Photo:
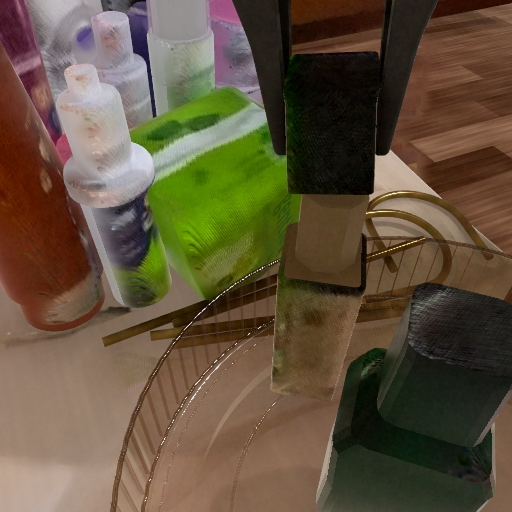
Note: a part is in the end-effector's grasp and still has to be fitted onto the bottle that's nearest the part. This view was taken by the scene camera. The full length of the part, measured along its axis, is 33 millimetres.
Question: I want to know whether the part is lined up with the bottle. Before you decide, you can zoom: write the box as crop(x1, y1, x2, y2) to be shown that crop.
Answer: crop(220, 10, 430, 220)
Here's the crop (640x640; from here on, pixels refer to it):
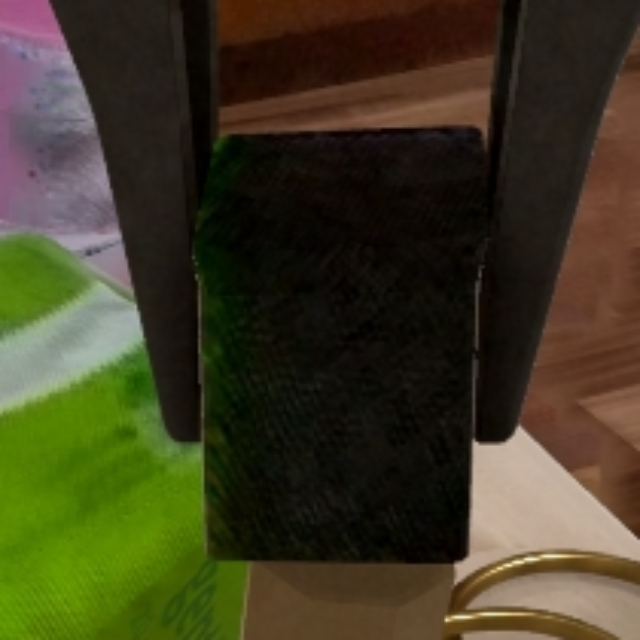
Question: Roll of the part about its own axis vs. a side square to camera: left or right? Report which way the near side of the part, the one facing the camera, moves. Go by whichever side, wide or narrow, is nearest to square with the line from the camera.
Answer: Left
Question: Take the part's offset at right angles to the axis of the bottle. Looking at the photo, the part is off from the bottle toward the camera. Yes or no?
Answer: No
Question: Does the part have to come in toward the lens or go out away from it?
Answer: in
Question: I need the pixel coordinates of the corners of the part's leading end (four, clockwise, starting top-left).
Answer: (229, 401), (464, 400), (469, 564), (202, 561)
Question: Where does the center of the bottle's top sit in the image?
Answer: (352, 541)
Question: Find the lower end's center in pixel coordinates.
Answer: (340, 476)
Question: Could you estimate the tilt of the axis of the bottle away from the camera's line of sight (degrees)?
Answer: 54 degrees
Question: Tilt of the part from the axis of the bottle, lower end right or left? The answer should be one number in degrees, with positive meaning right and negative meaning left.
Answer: 7
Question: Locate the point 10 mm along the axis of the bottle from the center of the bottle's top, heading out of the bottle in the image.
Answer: (366, 464)
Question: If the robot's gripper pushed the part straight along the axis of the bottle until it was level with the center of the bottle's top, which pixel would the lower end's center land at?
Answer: (335, 503)
